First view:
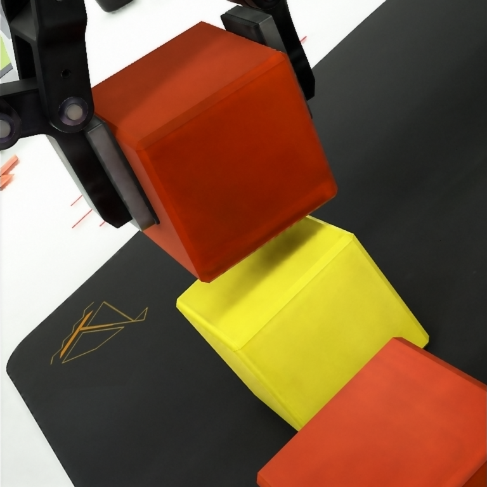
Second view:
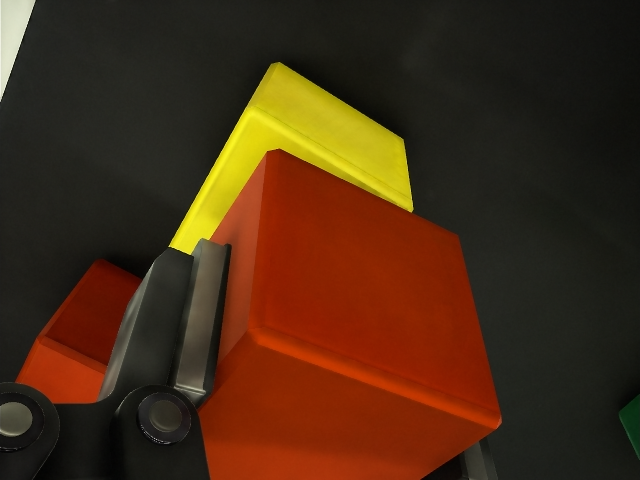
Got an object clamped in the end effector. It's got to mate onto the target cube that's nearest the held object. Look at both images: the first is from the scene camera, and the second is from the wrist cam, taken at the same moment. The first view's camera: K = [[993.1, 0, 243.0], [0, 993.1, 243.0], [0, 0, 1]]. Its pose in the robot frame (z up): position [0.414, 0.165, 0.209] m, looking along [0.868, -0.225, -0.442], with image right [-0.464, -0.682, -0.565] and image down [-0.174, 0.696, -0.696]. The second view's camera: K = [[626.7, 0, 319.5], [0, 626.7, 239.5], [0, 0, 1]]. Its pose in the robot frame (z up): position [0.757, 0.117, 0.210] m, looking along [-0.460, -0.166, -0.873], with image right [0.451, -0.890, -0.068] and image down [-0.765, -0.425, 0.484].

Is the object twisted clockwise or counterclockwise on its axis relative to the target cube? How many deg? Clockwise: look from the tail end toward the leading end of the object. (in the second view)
0°
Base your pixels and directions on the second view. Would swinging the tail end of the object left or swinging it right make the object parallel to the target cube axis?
Left
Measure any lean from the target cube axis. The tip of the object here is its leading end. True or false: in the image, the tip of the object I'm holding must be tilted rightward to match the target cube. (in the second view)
True
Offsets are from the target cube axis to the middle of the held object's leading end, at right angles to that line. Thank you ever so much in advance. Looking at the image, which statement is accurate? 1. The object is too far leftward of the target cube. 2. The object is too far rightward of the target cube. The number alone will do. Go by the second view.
2
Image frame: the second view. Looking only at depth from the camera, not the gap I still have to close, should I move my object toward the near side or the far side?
Toward the far side.
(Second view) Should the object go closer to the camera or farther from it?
Farther
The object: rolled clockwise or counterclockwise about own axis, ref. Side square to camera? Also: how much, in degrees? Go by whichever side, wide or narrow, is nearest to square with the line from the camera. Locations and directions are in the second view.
Clockwise, 30°
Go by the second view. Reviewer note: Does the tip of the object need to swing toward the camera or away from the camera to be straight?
The tip needs to swing 13° away from the camera.
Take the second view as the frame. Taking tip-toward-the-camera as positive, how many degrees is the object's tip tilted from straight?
13 degrees
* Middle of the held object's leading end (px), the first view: (235, 212)
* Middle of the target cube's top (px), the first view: (256, 268)
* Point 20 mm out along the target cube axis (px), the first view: (219, 222)
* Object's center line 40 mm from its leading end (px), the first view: (186, 105)
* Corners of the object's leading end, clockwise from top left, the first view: (137, 228), (258, 149), (341, 195), (207, 288)
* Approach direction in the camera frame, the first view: [0.57, 0.70, 0.44]
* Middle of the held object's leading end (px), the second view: (315, 258)
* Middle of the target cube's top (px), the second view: (286, 232)
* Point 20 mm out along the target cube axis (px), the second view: (276, 272)
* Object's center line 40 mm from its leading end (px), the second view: (313, 404)
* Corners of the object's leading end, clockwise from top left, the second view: (272, 141), (461, 233), (346, 345), (180, 282)
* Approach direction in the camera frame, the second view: [0.07, -0.48, 0.87]
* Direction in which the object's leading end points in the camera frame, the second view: [0.00, -0.68, 0.73]
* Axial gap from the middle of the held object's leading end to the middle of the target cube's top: 16.0 mm
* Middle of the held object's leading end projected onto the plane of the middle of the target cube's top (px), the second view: (319, 227)
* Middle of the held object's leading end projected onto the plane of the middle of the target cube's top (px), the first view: (264, 248)
